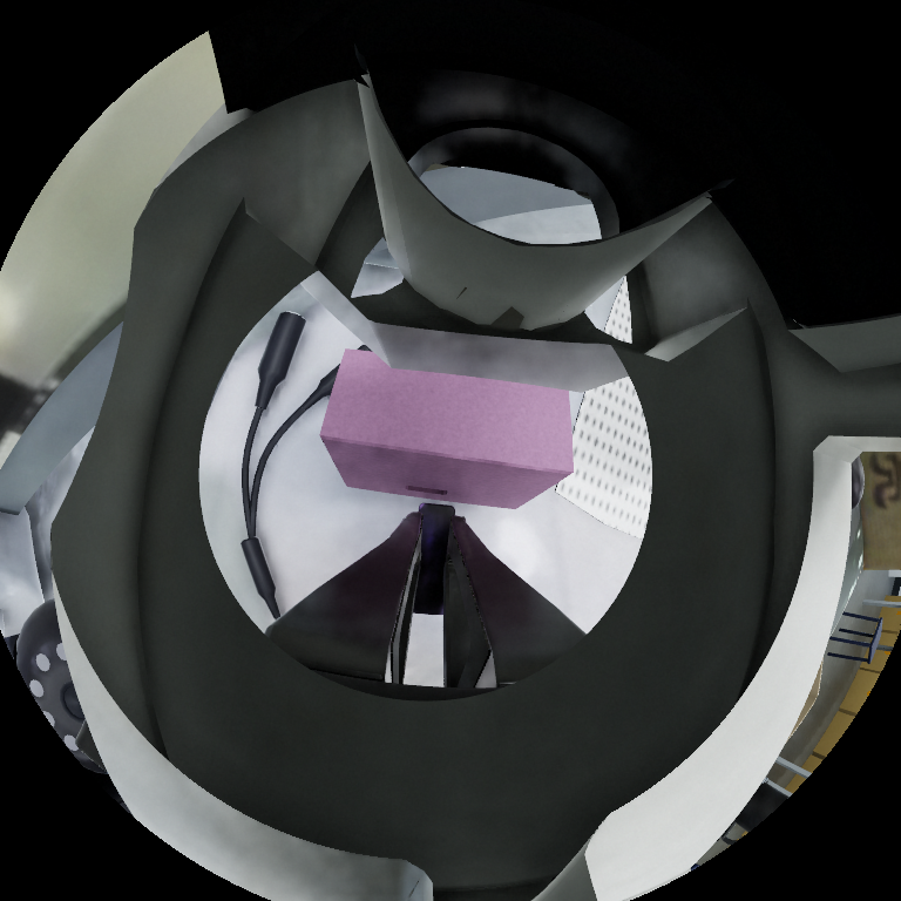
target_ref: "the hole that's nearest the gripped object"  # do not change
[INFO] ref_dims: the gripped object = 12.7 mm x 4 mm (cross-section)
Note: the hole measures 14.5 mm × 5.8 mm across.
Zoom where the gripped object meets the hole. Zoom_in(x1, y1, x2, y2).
zoom_in(340, 390, 530, 580)
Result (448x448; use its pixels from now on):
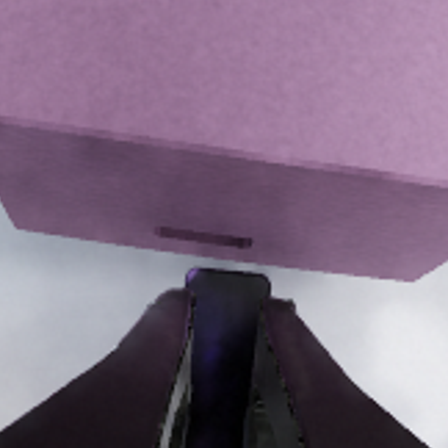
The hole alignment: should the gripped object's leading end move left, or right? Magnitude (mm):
Left, 4.4 mm
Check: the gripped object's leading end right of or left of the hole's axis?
Right
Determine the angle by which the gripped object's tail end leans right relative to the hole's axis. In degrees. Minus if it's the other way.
1
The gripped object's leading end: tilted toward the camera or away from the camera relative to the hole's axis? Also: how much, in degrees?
Toward, 9°
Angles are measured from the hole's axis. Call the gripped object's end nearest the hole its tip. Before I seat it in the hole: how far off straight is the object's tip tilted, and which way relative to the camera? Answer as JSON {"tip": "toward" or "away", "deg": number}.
{"tip": "toward", "deg": 9}
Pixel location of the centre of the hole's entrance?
(202, 237)
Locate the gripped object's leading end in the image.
(229, 270)
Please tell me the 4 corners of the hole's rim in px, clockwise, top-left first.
(154, 225), (254, 239), (249, 249), (153, 235)
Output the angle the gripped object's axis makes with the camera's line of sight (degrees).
86°
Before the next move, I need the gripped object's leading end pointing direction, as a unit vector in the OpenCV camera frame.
[0.09, -0.97, 0.22]
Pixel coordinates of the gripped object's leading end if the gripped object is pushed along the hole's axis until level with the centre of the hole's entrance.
(231, 244)
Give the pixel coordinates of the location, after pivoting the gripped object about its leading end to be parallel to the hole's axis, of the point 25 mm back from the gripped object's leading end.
(210, 440)
